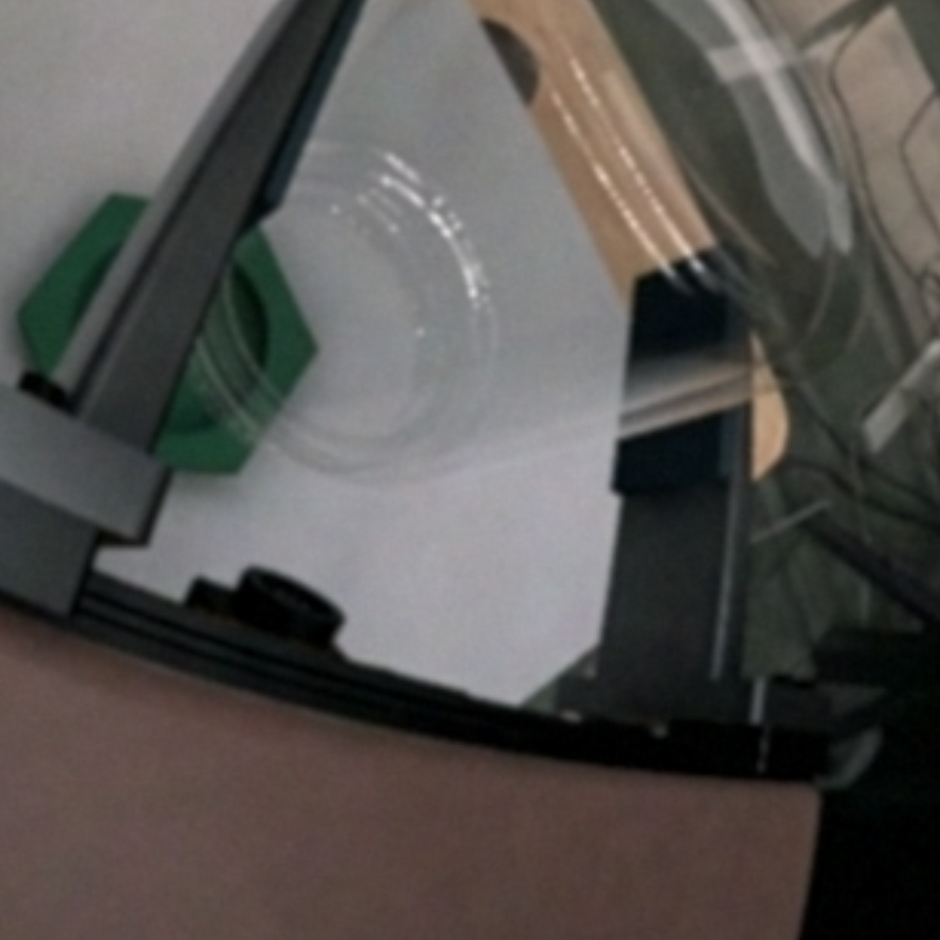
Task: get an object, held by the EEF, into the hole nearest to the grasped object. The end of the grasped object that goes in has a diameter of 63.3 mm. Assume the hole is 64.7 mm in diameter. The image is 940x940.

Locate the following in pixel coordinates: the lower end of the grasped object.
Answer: (308, 326)

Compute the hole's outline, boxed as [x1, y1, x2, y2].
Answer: [69, 233, 269, 434]

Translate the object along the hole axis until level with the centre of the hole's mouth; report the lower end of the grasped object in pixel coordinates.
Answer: (218, 382)

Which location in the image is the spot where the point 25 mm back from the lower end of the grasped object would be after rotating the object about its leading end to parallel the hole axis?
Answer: (351, 299)

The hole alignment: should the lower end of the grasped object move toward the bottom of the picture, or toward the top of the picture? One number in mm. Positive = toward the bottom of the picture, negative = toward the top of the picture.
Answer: -14.9

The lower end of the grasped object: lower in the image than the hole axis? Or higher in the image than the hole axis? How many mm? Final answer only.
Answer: 14.9 mm lower

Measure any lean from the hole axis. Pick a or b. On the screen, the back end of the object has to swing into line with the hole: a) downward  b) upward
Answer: a

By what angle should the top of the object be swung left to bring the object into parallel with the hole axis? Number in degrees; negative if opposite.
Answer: +12.2

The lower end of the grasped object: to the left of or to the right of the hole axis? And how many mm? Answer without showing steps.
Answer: 16.1 mm right

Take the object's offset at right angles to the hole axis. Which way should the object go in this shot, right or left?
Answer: It should go left.
